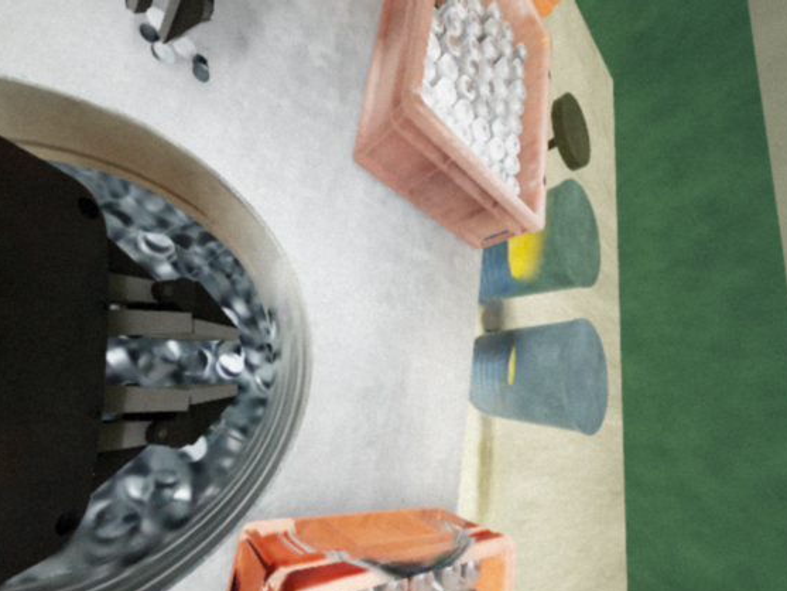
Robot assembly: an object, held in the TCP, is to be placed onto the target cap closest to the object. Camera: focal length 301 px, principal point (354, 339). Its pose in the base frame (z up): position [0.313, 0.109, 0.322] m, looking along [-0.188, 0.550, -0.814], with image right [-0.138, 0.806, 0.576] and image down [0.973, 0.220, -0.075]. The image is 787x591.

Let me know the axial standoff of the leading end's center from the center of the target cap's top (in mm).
22.8 mm

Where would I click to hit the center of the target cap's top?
(163, 51)

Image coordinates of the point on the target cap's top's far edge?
(163, 42)

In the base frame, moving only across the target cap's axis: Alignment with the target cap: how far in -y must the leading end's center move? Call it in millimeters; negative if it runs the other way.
-5.2

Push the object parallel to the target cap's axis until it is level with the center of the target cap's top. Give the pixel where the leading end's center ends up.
(158, 43)

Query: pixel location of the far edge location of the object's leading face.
(159, 11)

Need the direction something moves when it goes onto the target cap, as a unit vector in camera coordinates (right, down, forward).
[-0.58, 0.08, 0.81]

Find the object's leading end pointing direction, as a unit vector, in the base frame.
[0.07, -0.04, -1.00]

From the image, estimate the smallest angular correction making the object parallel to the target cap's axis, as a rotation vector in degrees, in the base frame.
[2, 4, 0]

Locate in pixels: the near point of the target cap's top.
(162, 61)

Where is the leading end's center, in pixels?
(159, 21)

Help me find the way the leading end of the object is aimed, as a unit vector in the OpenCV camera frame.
[-0.62, 0.14, 0.77]

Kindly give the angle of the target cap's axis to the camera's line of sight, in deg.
43°

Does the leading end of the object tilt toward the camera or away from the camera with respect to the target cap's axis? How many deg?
Toward, 4°

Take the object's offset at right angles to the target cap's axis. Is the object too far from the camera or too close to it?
Too far from the camera, by 5.9 mm.

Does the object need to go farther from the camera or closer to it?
Closer to the camera, by 5.9 mm.

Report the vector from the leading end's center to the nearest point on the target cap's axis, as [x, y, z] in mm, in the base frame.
[5.1, 5.2, 0.0]

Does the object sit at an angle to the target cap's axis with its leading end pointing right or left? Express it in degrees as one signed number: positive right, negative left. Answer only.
-3

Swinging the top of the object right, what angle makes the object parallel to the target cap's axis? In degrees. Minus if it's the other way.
-3
